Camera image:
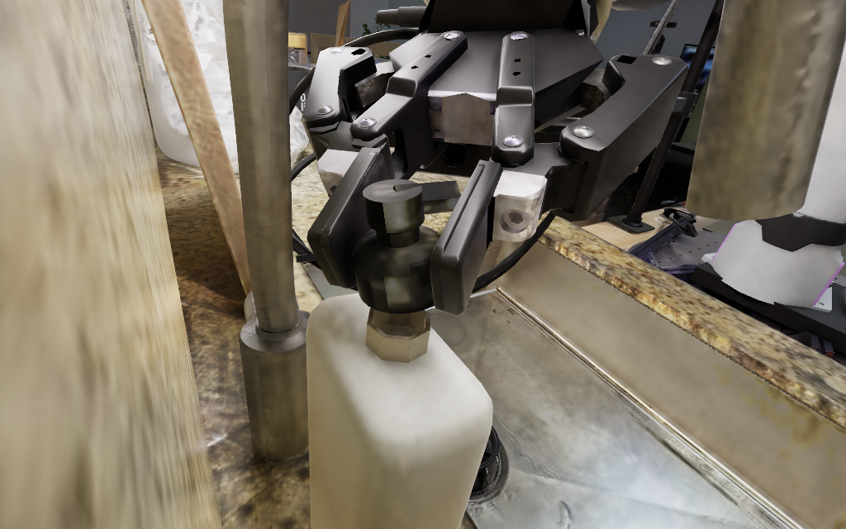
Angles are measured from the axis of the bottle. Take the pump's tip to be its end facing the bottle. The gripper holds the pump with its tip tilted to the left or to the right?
The tip is tilted to the right.
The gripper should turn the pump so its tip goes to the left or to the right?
So the tip goes to the left.
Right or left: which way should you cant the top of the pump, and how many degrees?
Right, 10 degrees
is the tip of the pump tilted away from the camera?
yes
